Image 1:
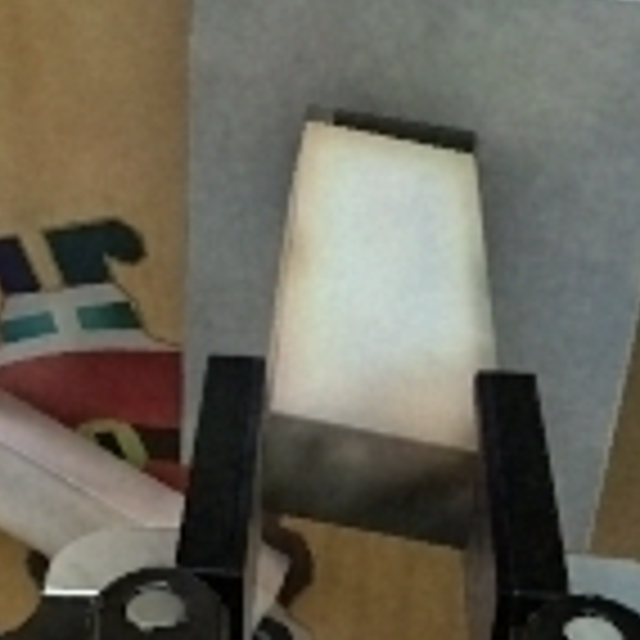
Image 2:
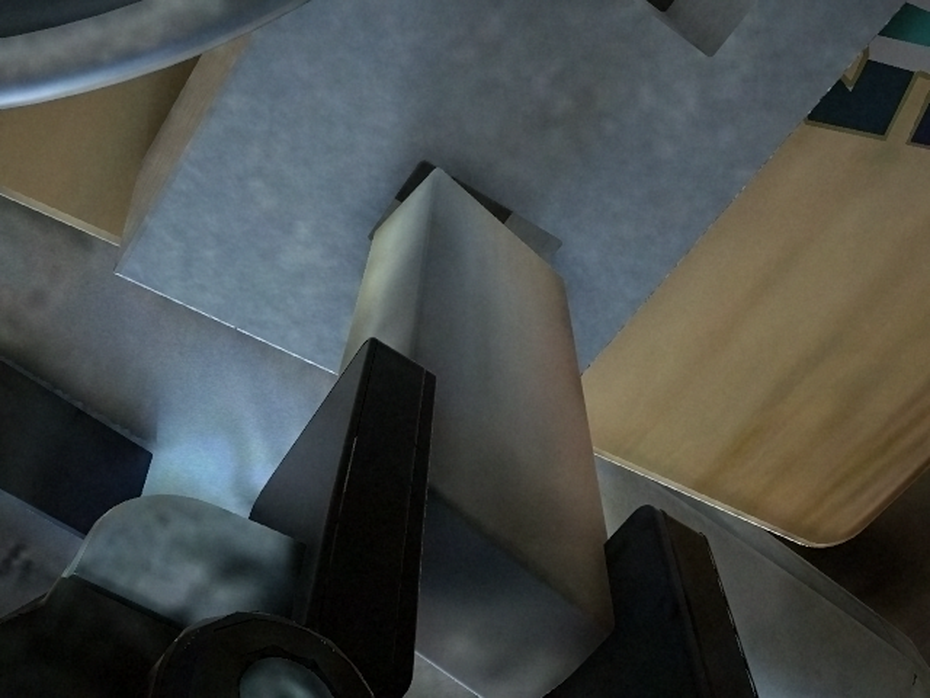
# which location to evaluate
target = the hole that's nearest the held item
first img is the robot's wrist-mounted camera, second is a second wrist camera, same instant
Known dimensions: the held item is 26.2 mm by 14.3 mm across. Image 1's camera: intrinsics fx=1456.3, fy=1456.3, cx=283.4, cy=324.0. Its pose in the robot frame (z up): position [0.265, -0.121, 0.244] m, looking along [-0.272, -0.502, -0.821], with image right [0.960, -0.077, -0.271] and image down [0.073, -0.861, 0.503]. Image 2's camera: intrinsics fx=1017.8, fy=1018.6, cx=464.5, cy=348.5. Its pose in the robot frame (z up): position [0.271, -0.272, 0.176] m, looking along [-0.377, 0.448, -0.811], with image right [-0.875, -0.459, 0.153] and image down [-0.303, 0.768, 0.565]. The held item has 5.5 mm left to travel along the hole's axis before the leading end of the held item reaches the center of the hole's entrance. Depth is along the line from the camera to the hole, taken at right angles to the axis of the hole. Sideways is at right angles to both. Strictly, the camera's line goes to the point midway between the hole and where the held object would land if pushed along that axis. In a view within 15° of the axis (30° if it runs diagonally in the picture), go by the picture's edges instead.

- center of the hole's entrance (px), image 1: (385, 162)
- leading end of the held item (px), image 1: (380, 177)
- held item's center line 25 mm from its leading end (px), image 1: (379, 258)
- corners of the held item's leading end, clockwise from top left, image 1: (306, 118), (476, 153), (452, 234), (288, 201)
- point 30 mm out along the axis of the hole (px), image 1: (339, 250)
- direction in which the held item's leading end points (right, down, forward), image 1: [0.07, -0.53, 0.85]
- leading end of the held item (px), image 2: (470, 256)
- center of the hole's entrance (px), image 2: (467, 240)
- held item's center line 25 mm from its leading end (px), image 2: (468, 332)
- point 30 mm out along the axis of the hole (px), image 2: (502, 350)
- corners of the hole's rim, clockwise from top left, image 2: (422, 158), (564, 242), (507, 313), (366, 238)
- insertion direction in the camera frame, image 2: [-0.15, -0.56, 0.81]
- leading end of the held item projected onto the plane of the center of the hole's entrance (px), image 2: (464, 238)
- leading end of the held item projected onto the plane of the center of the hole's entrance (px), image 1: (388, 163)
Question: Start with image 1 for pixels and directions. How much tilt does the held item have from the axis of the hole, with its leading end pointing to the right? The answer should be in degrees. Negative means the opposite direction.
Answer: -11
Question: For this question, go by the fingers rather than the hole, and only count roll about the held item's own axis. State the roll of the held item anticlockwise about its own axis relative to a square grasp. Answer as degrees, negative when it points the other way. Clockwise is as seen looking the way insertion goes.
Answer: -9
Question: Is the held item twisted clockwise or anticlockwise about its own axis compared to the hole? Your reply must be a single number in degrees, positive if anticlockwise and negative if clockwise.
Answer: -8
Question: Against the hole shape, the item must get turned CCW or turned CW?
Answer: CCW
